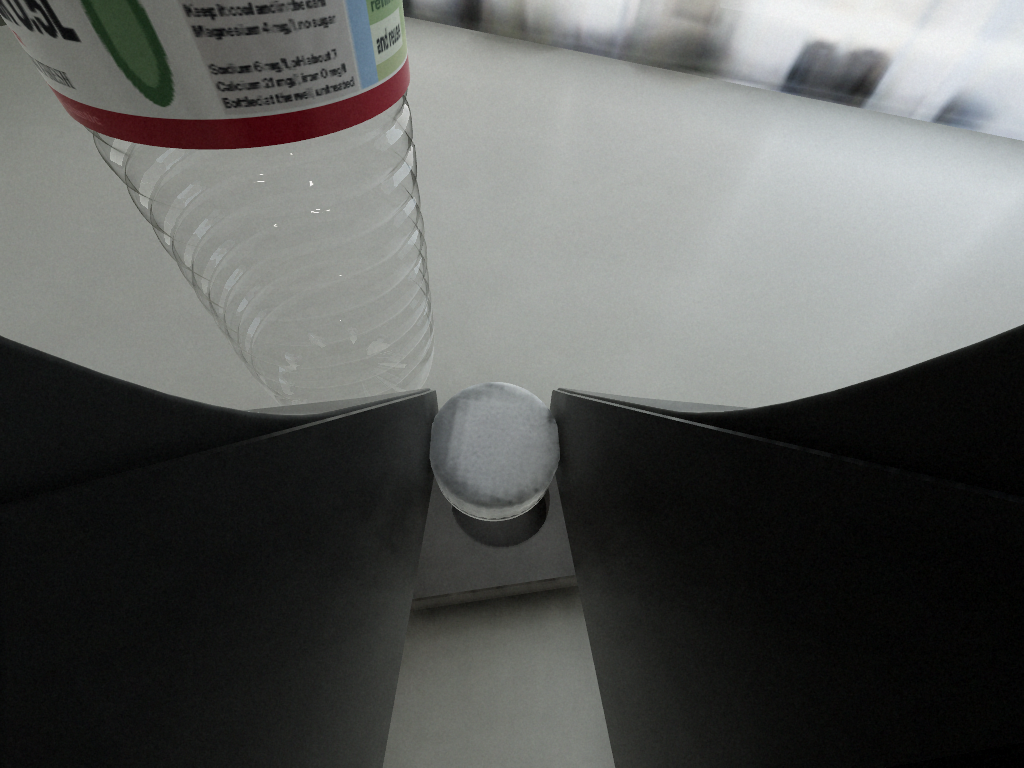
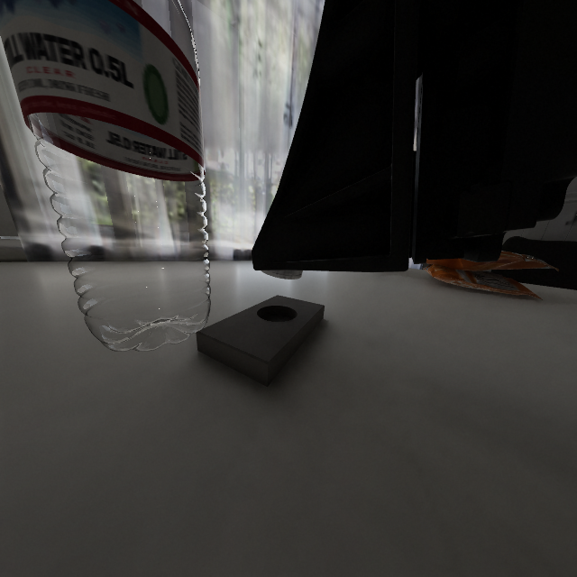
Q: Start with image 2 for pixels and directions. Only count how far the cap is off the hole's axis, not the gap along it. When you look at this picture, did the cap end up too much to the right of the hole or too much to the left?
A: right
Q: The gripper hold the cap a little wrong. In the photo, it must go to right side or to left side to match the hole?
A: Left side
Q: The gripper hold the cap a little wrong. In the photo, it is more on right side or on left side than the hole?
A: Right side
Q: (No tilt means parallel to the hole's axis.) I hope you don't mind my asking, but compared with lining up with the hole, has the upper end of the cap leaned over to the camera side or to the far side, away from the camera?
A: Camera side
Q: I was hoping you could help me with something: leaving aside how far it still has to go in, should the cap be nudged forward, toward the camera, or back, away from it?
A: back
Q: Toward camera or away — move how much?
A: 4 mm away from the camera.
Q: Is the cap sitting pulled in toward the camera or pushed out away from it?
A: Pulled in toward the camera, 4 mm.
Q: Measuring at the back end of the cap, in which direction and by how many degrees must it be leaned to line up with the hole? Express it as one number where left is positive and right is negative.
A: +8°
